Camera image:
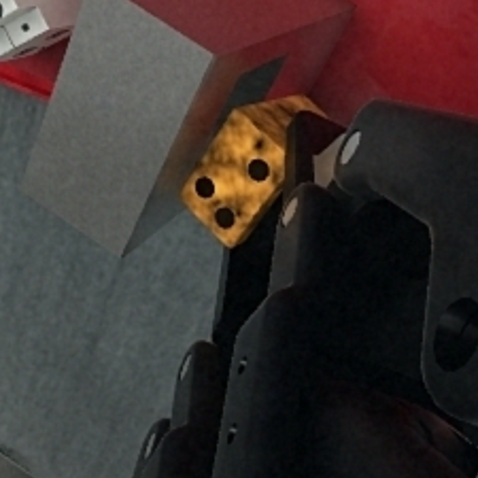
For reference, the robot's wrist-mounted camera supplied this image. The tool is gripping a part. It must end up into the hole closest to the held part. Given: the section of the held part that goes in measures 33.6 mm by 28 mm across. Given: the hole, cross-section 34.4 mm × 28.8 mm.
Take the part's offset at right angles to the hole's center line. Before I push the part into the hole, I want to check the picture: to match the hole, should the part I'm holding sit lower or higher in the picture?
higher
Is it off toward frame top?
No
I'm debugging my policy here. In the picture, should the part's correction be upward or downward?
Upward
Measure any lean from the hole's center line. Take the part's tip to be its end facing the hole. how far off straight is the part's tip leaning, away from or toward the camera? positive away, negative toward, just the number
+7°
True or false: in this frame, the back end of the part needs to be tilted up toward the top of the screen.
True
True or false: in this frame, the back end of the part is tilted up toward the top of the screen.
False
